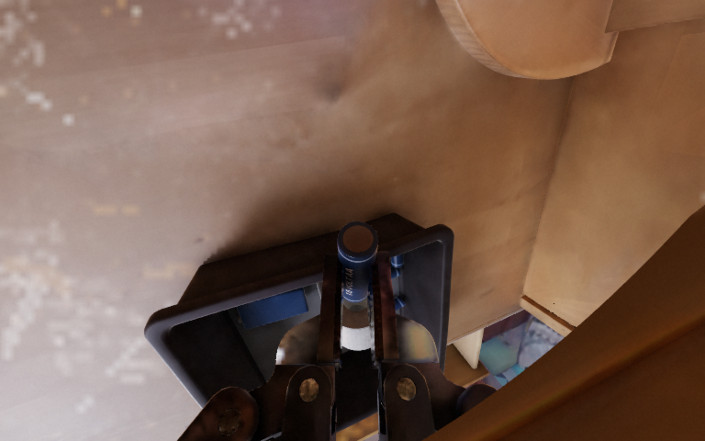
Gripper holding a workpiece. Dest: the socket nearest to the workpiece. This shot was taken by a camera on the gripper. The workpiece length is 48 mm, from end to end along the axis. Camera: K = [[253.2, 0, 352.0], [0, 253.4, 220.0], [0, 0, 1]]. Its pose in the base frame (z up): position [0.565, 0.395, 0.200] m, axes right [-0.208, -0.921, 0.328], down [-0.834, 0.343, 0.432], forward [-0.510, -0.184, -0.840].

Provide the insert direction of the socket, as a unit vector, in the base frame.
[-0.97, 0.07, -0.25]
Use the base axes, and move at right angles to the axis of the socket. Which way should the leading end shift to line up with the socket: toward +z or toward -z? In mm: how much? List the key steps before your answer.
Move to the right ≈ 0.5 mm, along [-0.14, -0.95, 0.28]
Move away from the viewer ≈ 2.9 mm, along [0.21, -0.30, -0.93]
z: 0.5 × 0.28 + 2.9 × -0.93 = -2.6 mm
Answer: -z, 2.6 mm
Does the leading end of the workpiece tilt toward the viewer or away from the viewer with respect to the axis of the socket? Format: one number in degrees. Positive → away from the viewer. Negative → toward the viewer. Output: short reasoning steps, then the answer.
If it were straight, the workpiece would be seen about 32° from end-on
It's seen about 21° from end-on
Its tail end leans 32 - 21 = 11° toward the viewer, so its leading end points away from the viewer
Answer: 11
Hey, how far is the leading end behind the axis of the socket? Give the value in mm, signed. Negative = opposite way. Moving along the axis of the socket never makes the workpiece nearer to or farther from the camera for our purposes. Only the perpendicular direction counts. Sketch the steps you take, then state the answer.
Leading end at (354, 288), socket at (356, 297)
Gap along the axis ≈ 13.4 mm
Pushed straight in, it lands at (355, 302)
Its miss has a component of 4.9 px toward the viewer
Scale that way ≈ 1.71 px/mm
Offset = 4.9 / 1.71 = 2.9 mm
Answer: -2.9
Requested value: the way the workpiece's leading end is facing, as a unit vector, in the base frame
[-0.90, 0.06, -0.43]
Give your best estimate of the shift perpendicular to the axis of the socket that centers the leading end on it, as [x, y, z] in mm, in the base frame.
[0.5, -1.3, -2.5]
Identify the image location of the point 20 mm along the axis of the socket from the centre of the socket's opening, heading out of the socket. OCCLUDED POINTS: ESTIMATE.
(354, 276)
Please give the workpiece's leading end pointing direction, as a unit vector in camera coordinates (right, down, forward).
[-0.01, 0.59, 0.81]
